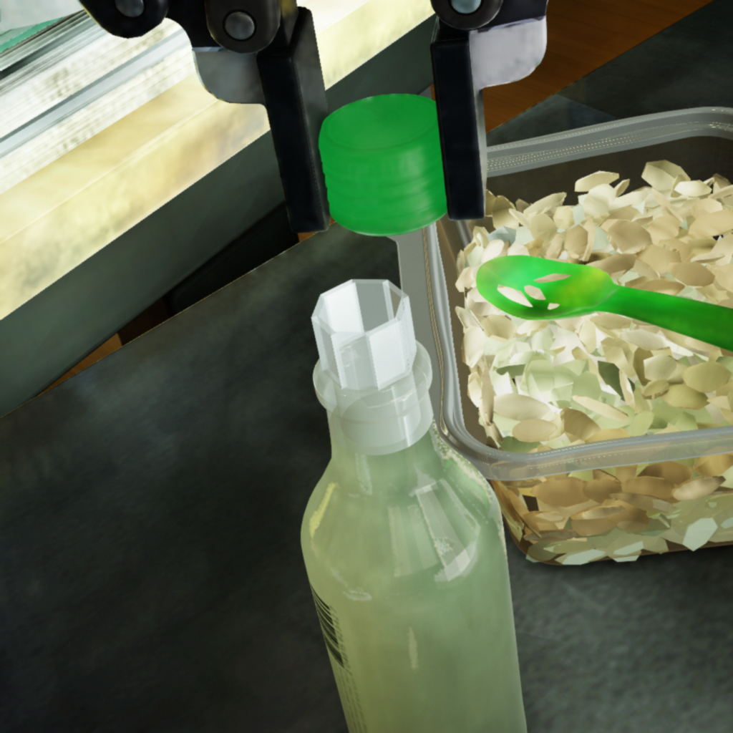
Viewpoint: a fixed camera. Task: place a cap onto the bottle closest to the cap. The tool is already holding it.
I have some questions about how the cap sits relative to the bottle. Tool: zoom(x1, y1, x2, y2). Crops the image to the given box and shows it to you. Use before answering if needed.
zoom(250, 60, 550, 360)
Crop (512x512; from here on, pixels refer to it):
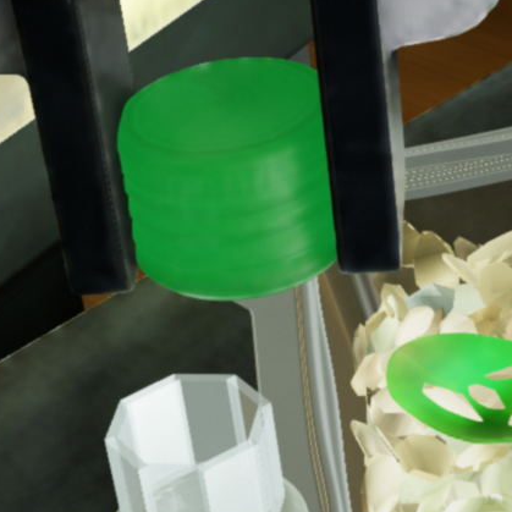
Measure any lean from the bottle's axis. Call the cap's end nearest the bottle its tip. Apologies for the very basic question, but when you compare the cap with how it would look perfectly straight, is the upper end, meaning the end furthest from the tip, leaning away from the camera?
Yes
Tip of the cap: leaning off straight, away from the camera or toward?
Toward
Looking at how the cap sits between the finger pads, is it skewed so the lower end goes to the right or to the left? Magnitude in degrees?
Right, 1 degree
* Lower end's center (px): [247, 247]
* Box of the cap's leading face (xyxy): [139, 191, 358, 307]
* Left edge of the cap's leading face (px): [138, 267]
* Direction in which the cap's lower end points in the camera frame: [0.15, 0.79, 0.60]
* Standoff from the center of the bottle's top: 23 mm
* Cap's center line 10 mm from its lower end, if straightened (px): [235, 171]
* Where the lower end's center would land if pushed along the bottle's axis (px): [272, 408]
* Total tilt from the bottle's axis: 3 degrees
